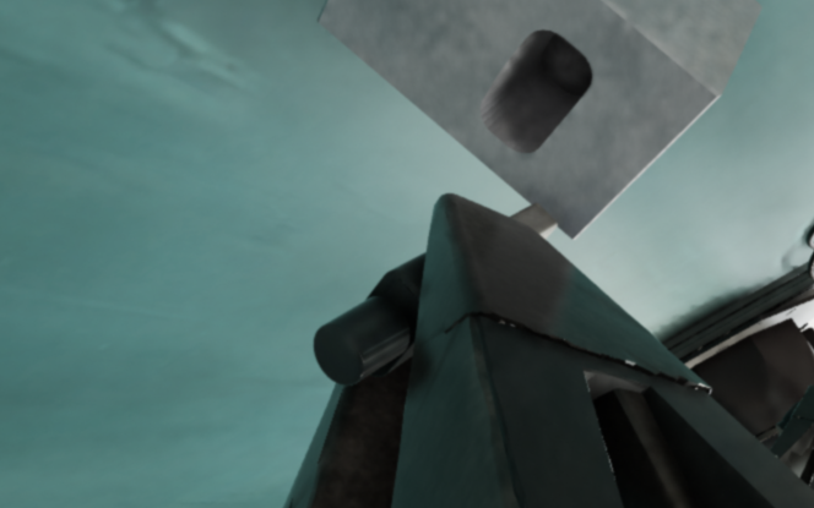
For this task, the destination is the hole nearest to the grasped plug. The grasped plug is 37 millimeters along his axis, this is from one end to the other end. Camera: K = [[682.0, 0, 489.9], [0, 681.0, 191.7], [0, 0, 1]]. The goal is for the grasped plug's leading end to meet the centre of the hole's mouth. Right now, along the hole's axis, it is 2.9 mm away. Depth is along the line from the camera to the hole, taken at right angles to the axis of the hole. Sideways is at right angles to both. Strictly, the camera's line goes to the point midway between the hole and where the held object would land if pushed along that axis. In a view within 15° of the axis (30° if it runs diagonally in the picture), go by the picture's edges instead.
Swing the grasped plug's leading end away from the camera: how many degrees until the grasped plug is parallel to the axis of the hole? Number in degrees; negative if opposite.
-6.1
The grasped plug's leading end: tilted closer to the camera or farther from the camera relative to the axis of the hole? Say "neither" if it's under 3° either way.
Farther
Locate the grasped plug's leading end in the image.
(523,240)
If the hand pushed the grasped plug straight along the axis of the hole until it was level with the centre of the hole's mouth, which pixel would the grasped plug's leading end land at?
(530,229)
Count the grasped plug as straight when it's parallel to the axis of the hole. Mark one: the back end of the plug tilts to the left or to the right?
left
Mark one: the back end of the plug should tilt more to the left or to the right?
right
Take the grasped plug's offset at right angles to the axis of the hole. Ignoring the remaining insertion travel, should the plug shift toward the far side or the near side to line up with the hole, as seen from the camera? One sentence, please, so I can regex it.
It should shift toward the near side.
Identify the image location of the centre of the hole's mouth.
(532,94)
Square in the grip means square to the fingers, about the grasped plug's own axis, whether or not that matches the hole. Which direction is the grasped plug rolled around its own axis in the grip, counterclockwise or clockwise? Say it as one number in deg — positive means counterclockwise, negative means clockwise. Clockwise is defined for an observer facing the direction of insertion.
1.2
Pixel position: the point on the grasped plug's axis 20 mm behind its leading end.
(439,292)
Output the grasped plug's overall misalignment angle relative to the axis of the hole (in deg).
13.8
